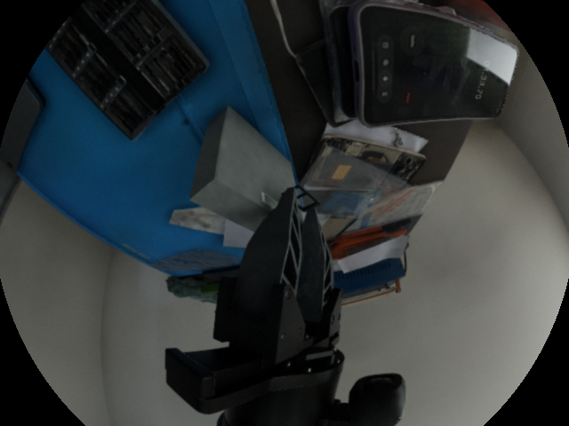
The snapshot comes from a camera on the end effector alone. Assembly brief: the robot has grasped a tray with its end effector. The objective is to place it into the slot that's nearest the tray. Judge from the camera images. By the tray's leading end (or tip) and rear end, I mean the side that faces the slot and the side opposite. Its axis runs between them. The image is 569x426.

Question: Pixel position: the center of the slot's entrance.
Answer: [282, 209]

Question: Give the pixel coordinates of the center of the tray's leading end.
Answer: [292, 203]

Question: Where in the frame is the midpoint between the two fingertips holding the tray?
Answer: [302, 198]

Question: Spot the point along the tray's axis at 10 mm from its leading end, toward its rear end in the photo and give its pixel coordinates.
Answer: [305, 197]

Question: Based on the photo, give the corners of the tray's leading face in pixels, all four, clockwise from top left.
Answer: [279, 194], [303, 210], [303, 211], [280, 195]

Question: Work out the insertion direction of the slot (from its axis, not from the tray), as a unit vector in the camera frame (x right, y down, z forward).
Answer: [-0.80, 0.41, 0.43]

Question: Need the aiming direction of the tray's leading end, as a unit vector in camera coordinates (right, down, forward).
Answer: [-0.81, 0.38, 0.44]

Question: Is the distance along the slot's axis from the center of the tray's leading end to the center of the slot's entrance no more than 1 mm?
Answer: No

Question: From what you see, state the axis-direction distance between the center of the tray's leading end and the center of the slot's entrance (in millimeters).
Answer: 5.6

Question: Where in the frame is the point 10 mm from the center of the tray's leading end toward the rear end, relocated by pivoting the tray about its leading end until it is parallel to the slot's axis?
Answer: [305, 197]

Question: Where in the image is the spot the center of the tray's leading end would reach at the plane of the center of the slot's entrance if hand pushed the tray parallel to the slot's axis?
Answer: [286, 207]

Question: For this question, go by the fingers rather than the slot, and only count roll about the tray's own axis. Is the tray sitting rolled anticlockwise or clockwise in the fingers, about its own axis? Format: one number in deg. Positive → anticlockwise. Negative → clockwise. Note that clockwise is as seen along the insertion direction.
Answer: +1

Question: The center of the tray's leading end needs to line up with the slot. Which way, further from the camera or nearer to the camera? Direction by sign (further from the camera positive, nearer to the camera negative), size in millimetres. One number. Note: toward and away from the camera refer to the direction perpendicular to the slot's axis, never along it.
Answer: -7.5

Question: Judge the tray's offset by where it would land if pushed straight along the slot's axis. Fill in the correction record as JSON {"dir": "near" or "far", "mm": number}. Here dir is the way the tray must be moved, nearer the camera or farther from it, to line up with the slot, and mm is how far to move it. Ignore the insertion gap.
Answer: {"dir": "near", "mm": 7.5}

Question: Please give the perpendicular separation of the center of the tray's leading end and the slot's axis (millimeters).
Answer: 7.5
